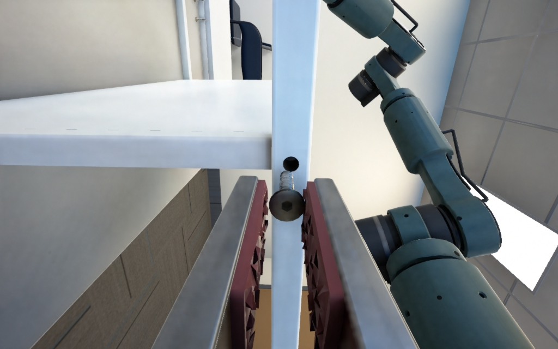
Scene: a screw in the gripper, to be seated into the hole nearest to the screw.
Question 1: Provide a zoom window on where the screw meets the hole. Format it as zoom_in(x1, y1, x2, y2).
zoom_in(220, 130, 330, 240)
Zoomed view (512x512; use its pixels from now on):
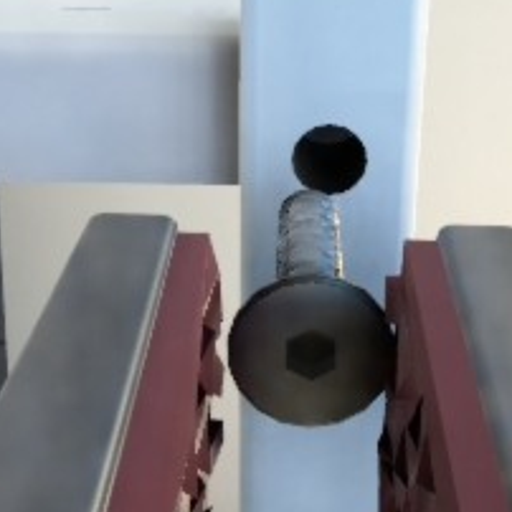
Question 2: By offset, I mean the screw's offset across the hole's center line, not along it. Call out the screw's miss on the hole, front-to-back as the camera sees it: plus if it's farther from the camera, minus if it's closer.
+2.9 mm
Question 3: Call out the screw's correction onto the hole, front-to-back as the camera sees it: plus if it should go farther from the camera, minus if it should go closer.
-2.9 mm
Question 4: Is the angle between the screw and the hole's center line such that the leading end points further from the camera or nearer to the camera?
Further
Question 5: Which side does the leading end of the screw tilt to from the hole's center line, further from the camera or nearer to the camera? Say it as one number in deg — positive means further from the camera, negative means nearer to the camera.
4
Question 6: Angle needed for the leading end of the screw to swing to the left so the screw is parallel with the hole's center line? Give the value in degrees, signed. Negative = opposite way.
-1
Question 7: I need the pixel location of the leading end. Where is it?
[308, 214]
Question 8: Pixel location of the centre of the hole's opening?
[329, 160]
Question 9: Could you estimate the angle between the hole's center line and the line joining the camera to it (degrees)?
21 degrees
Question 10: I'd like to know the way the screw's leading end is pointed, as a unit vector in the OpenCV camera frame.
[0.02, -0.33, 0.94]
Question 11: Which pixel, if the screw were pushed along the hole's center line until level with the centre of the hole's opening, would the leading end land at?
[308, 191]
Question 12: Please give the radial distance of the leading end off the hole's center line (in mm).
3.4 mm
